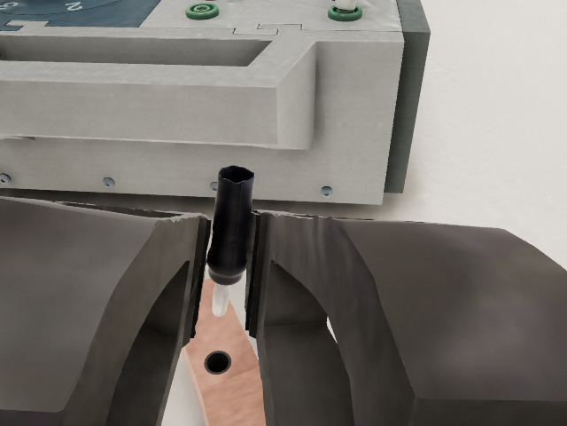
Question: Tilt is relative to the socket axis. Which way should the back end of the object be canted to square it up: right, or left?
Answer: It should be canted left.

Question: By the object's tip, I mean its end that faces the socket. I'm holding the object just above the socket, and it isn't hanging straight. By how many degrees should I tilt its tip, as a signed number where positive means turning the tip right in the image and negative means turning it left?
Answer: 9°

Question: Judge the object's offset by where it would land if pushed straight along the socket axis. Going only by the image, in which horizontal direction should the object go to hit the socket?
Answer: Leftward
